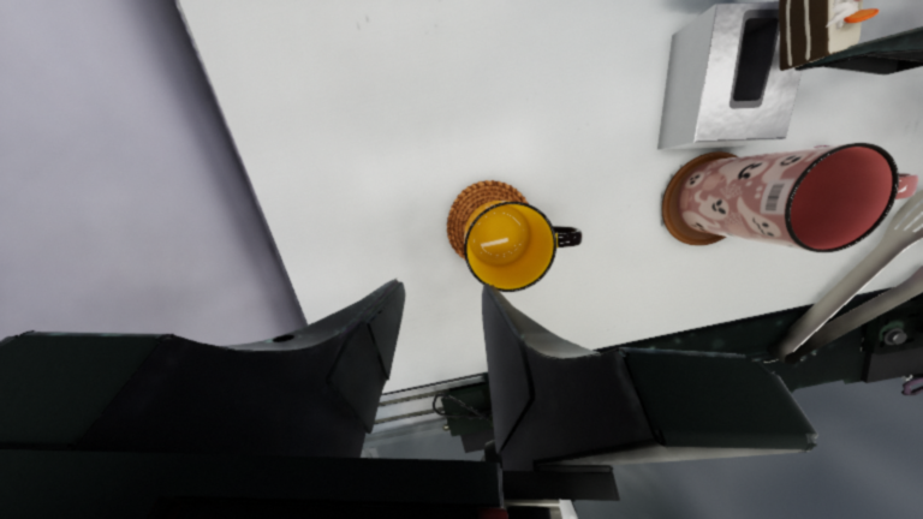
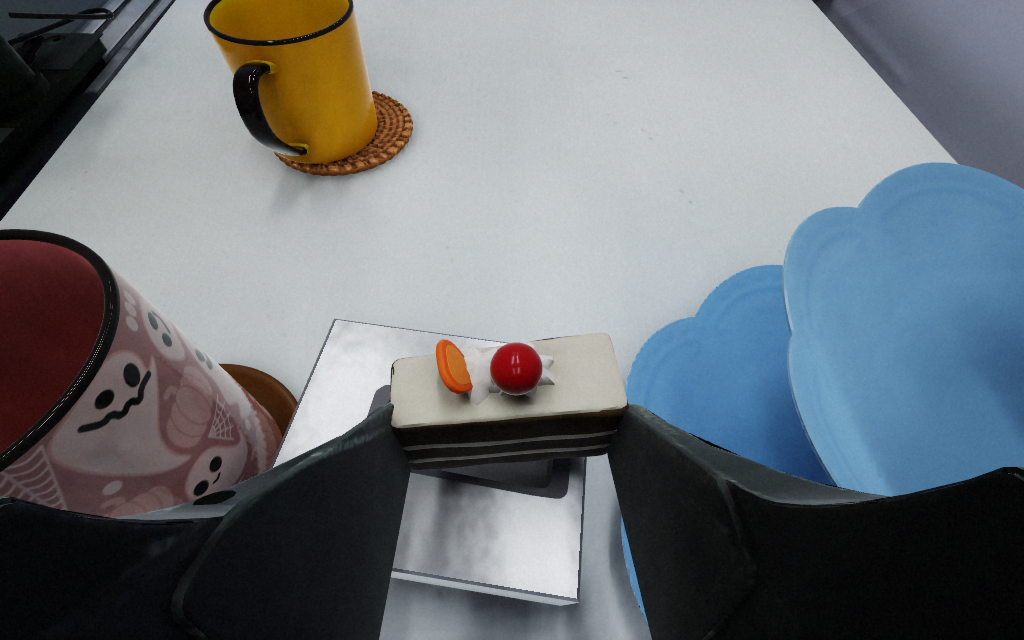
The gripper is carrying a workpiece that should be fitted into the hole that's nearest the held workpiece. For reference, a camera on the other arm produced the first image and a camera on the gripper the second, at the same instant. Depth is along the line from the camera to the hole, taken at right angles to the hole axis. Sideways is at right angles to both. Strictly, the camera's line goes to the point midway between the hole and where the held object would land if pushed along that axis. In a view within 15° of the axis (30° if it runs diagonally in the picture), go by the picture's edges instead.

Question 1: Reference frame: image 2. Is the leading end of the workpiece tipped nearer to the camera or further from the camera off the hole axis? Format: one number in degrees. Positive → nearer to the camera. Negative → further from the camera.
3

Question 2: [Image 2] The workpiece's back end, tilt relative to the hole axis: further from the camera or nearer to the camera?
Further

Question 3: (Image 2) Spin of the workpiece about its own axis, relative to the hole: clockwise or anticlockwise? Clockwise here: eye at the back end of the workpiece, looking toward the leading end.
Anticlockwise

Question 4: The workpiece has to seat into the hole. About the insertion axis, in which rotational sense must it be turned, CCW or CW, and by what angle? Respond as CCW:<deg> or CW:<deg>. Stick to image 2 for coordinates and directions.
CW:14

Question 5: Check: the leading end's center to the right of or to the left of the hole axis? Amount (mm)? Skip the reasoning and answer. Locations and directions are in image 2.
Right, 14 mm

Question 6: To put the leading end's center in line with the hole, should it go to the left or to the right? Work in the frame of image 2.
Left

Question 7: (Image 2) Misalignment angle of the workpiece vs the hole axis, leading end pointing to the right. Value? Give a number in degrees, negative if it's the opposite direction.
1

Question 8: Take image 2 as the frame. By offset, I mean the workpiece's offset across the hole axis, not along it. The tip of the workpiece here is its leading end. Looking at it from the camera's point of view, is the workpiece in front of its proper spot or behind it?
front
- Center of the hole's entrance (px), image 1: (754, 60)
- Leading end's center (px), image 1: (792, 26)
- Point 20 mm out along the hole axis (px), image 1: (778, 50)
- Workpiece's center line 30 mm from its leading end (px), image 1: (838, 4)
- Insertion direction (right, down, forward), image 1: [-0.02, -0.25, 0.97]
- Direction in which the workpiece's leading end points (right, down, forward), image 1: [0.03, -0.27, 0.96]
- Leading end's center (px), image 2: (506, 428)
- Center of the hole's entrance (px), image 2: (467, 436)
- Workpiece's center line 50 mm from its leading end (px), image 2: (506, 350)
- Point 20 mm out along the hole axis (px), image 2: (464, 418)
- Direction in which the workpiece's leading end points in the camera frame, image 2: [-0.01, 0.59, 0.81]
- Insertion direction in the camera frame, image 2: [-0.03, 0.55, 0.84]
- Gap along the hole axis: 25 mm
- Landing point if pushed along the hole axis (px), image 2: (505, 450)
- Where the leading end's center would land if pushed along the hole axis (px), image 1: (761, 41)

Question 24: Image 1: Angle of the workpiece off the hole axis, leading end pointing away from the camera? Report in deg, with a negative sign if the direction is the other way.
3
